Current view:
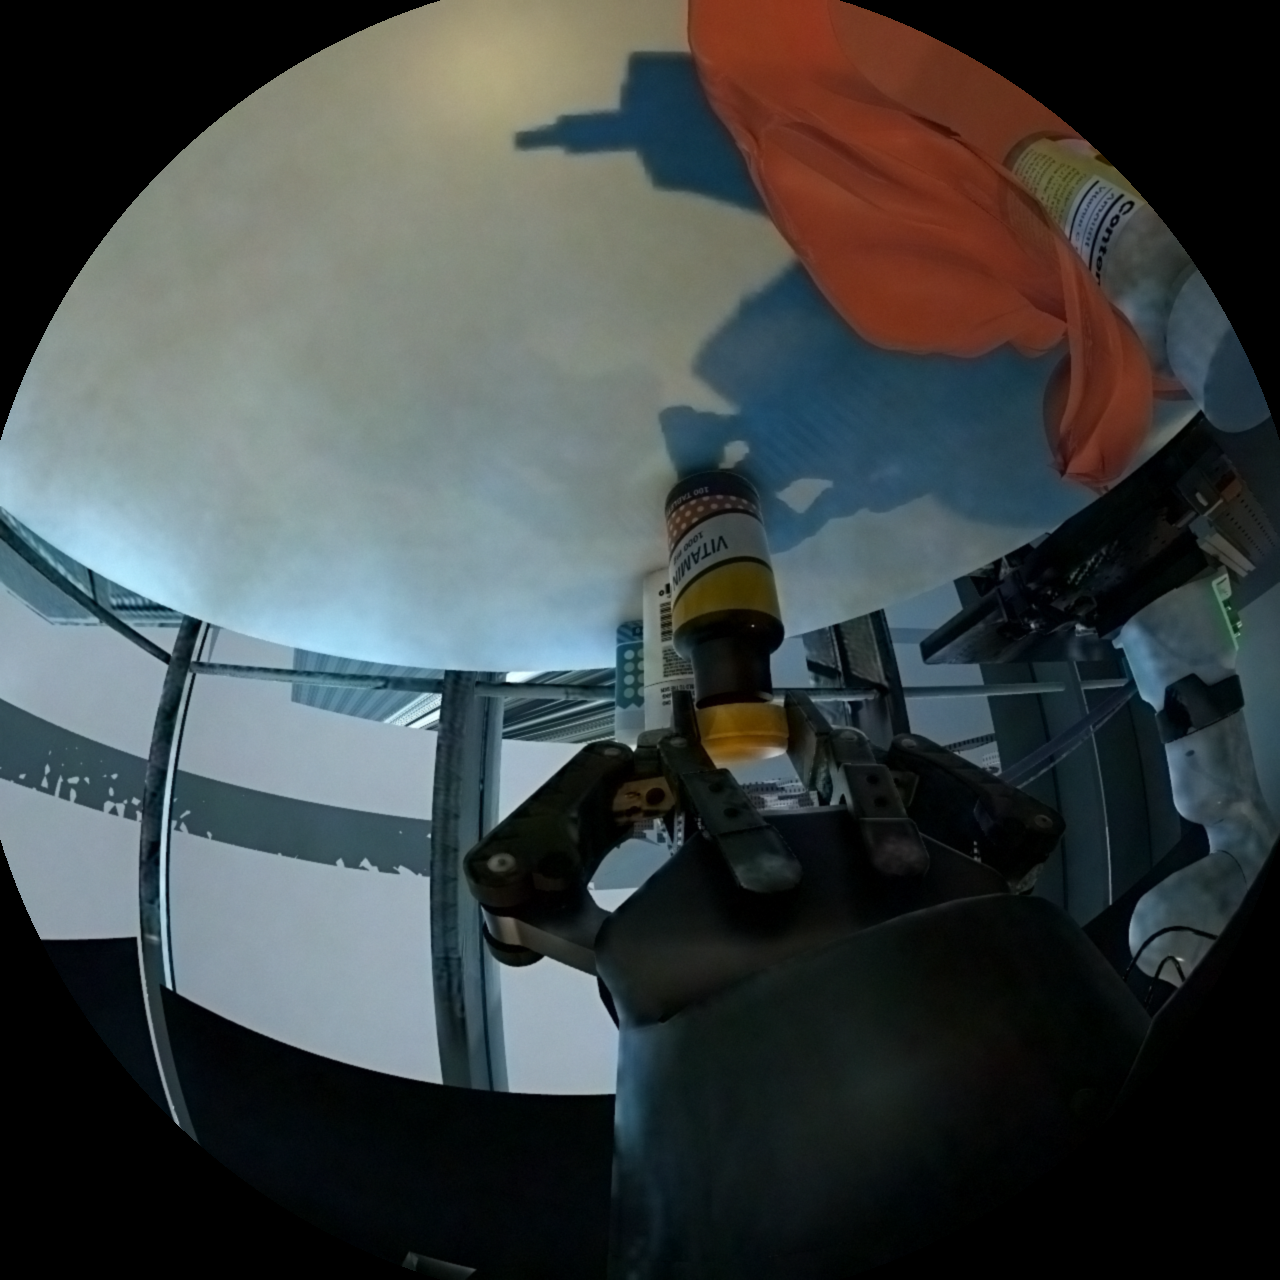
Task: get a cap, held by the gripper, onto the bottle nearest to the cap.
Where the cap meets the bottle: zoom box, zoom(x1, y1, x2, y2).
zoom(630, 680, 820, 870)
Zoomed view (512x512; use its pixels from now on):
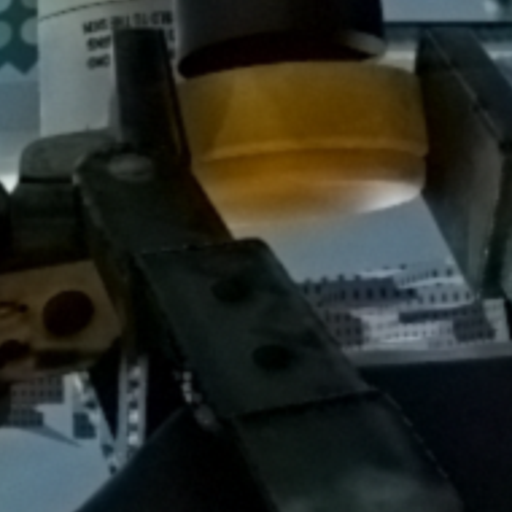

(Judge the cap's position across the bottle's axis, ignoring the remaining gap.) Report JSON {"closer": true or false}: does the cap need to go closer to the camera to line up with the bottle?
{"closer": false}

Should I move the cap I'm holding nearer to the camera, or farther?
I should move it farther.

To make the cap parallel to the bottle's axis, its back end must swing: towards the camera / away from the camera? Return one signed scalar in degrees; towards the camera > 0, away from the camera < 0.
+0.4
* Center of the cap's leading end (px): x=282, y=99
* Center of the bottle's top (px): x=282, y=62
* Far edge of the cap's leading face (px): x=284, y=128
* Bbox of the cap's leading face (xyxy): [142, 61, 421, 130]
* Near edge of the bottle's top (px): x=279, y=31
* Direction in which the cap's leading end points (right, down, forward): [-0.02, -0.92, 0.40]
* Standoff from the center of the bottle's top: 7.2 mm
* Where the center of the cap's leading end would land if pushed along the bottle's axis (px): x=278, y=50
